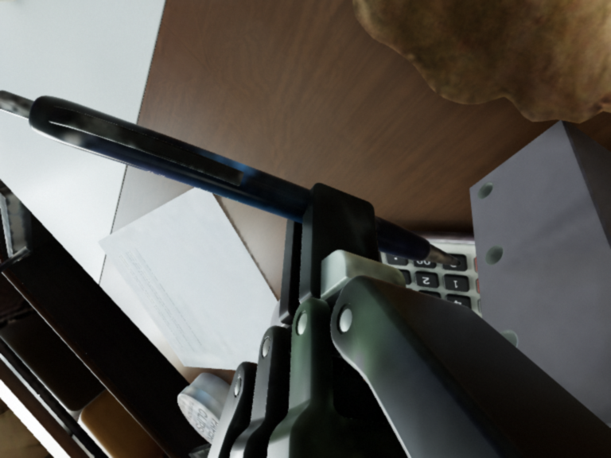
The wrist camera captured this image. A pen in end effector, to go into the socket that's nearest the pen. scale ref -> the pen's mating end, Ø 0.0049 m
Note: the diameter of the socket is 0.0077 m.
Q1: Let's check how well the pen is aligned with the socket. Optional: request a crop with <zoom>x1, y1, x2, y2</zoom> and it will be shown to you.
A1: <zoom>400, 210, 540, 350</zoom>
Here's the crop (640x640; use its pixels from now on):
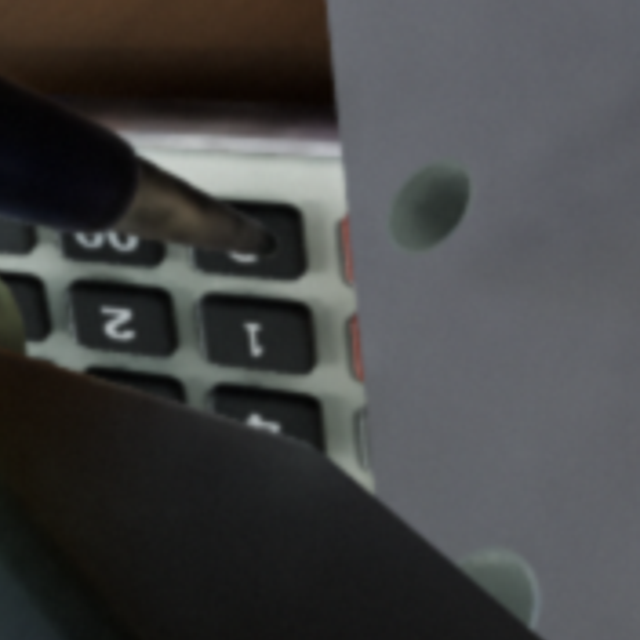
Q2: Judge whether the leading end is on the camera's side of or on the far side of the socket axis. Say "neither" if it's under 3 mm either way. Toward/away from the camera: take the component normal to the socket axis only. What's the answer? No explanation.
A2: neither
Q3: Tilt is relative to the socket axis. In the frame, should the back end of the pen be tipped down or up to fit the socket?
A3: up
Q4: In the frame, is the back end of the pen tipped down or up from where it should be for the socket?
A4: down
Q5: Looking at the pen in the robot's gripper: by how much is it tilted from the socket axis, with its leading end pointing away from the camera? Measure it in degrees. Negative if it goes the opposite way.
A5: 8.6
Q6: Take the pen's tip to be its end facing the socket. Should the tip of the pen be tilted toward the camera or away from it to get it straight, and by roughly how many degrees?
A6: Toward the camera, 8.6°
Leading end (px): (274, 246)
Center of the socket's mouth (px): (429, 206)
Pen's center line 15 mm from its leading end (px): (128, 194)
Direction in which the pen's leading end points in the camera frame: [0.88, 0.30, 0.36]
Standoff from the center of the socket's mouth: 1.0 cm
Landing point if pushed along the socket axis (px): (366, 297)
